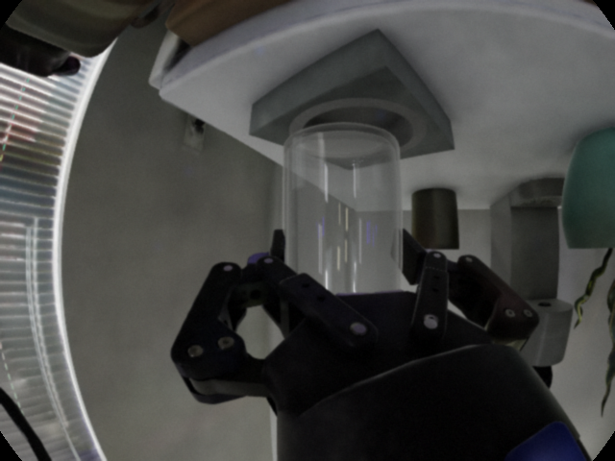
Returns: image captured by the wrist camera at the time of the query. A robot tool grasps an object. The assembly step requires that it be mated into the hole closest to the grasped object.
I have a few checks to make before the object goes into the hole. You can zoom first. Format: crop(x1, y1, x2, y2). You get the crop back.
crop(200, 10, 530, 340)
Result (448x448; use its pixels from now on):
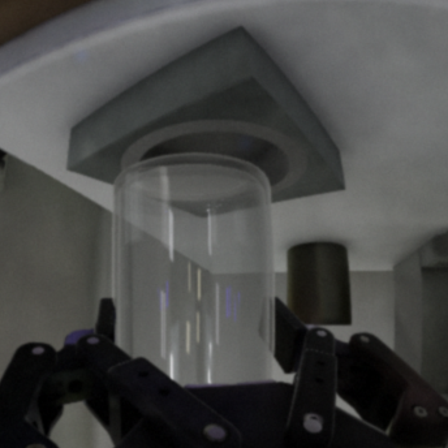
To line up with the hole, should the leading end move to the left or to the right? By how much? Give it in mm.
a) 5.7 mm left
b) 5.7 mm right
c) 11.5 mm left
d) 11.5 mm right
d
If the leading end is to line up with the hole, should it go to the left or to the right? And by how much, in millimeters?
11.5 mm right
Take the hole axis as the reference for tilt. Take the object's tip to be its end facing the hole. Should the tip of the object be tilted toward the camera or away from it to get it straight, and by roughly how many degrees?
Away from the camera, 5.7°
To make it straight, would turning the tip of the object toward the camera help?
No
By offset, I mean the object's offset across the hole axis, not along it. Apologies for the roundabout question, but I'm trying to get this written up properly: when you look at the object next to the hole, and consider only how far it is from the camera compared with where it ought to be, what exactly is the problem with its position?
It's too close to the camera
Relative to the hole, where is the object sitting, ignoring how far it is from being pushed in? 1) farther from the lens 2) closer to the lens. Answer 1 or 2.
2
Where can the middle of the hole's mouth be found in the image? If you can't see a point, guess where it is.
(214, 170)
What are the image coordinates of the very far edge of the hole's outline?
(213, 197)
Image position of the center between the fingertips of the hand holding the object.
(188, 307)
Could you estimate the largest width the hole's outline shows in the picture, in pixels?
151
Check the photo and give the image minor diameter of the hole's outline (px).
66
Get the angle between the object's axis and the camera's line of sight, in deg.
71.3
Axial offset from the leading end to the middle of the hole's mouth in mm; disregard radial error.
6.6 mm
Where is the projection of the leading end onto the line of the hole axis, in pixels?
(214, 182)
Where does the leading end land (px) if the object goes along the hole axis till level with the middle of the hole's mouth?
(190, 165)
